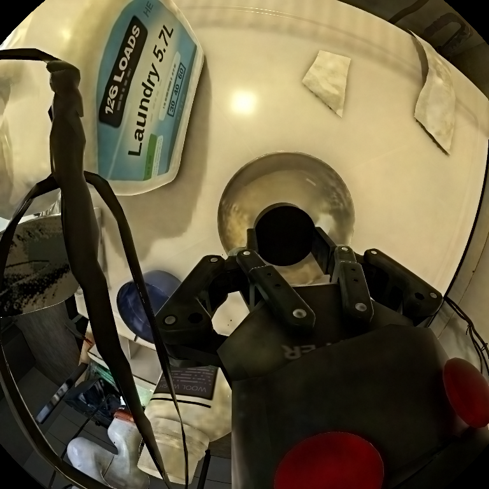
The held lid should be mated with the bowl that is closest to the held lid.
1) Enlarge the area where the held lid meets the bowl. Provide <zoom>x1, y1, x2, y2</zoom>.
<zoom>140, 90, 390, 340</zoom>
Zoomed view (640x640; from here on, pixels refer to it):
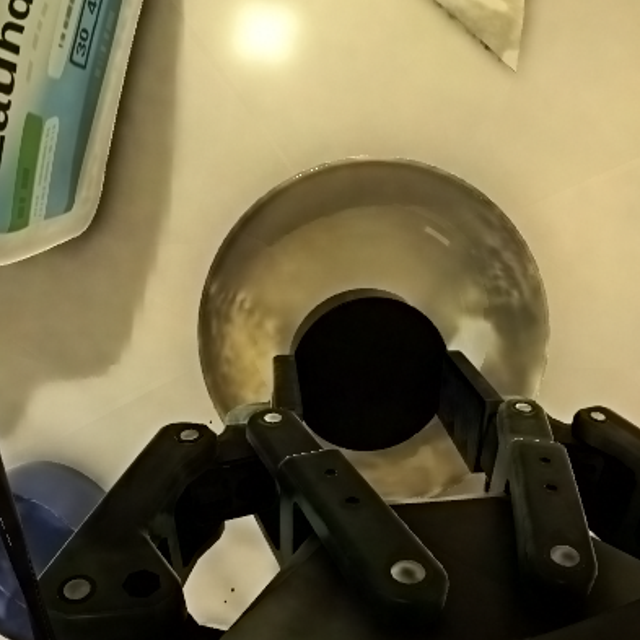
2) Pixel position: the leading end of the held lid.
x=363, y=363
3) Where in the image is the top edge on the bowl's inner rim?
x=384, y=162
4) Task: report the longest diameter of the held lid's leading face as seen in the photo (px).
150 px
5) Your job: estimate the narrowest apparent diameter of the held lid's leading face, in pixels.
141 px
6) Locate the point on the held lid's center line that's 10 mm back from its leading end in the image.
x=369, y=373
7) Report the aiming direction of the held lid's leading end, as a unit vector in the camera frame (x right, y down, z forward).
[-0.01, -0.36, 0.93]
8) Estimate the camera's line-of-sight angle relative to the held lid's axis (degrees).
20 deg
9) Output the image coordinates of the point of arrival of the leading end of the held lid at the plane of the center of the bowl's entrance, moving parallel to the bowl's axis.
x=357, y=341
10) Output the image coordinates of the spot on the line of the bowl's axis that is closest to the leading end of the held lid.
x=390, y=363
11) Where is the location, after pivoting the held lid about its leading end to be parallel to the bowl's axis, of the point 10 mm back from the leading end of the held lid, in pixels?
x=366, y=370
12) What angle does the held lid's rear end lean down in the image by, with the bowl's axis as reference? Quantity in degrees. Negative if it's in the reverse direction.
4
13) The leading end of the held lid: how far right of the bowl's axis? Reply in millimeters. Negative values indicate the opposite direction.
-8.5
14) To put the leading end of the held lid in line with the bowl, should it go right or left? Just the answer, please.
Right
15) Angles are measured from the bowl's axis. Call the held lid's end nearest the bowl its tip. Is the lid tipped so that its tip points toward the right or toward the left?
Its tip points toward the left.
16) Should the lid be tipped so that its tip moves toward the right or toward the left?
Its tip should move toward the right.
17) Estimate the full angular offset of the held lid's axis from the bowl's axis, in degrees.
7 deg
